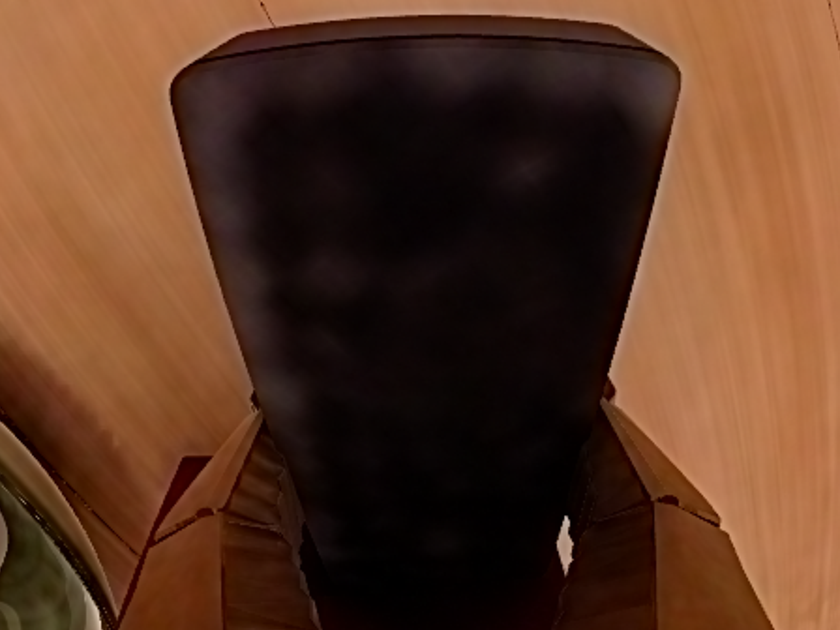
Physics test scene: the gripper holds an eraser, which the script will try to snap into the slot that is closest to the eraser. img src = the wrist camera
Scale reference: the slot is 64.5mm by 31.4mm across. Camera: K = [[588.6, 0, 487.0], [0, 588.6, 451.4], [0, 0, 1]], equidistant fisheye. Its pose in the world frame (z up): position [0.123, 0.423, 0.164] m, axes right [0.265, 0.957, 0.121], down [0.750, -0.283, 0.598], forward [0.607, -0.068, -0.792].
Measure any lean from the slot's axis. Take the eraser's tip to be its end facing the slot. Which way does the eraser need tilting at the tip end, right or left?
Left

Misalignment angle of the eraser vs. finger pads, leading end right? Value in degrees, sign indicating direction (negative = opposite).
+0.7

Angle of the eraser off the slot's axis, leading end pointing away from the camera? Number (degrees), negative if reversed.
+12.5

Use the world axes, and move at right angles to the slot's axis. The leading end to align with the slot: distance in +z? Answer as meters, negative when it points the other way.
-0.0008

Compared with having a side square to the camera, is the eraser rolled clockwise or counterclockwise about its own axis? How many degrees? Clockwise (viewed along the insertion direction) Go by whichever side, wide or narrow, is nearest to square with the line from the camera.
clockwise, 0.5 deg

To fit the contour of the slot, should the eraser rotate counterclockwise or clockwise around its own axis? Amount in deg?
counterclockwise, 1.2 deg

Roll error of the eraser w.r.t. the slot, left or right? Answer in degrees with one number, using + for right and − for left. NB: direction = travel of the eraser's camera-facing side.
-1.2

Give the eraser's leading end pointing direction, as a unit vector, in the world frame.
[0.94, -0.28, -0.22]

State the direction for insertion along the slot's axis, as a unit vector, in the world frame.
[0.94, -0.34, 0.00]
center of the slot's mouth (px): (315, 553)
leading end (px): (437, 543)
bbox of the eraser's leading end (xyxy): [336, 500, 542, 588]
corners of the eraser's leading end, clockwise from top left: (342, 507), (530, 500), (542, 580), (336, 588)
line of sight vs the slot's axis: 44.1 deg
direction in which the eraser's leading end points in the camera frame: [-0.04, 0.65, 0.76]
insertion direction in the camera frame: [-0.08, 0.80, 0.59]
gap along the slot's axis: 0.0043 m
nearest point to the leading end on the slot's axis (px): (313, 542)
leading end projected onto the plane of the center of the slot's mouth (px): (437, 554)
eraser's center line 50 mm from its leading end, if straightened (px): (444, 388)
